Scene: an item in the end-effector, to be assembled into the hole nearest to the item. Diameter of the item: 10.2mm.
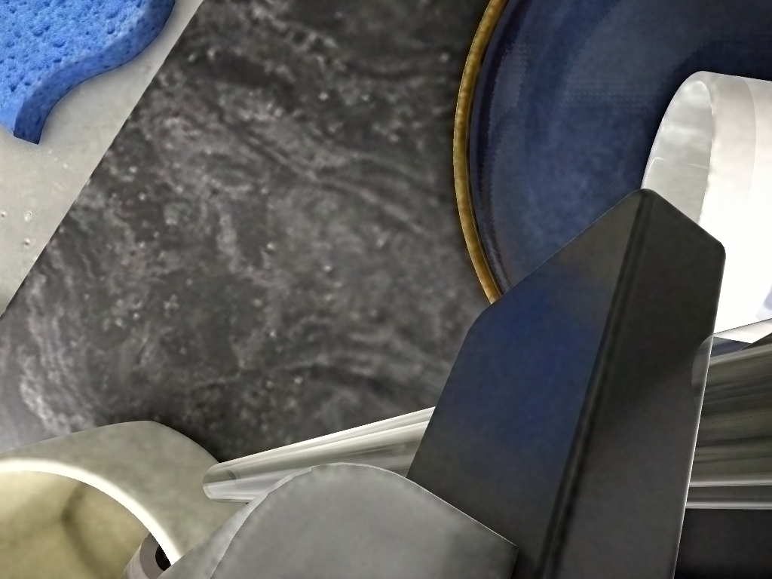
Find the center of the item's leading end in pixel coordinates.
(222, 482)

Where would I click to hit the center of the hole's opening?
(172, 555)

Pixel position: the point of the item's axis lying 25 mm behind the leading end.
(238, 480)

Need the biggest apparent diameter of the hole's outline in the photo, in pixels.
35

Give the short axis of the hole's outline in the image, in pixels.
34

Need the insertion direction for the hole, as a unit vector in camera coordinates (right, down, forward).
[-0.41, 0.51, 0.76]

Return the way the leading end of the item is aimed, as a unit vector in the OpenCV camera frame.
[-0.33, 0.23, 0.92]

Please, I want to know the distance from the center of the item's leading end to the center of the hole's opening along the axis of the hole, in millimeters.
69.5

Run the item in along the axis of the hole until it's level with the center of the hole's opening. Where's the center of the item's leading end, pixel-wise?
(167, 553)

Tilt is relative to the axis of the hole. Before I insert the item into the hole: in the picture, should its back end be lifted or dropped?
Lifted

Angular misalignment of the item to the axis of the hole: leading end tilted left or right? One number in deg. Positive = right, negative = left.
3

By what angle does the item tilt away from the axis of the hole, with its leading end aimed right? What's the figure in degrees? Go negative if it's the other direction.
3

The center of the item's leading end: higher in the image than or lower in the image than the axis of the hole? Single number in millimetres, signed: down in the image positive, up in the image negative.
-0.5

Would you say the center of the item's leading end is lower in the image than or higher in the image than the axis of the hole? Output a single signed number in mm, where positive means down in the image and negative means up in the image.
-0.5
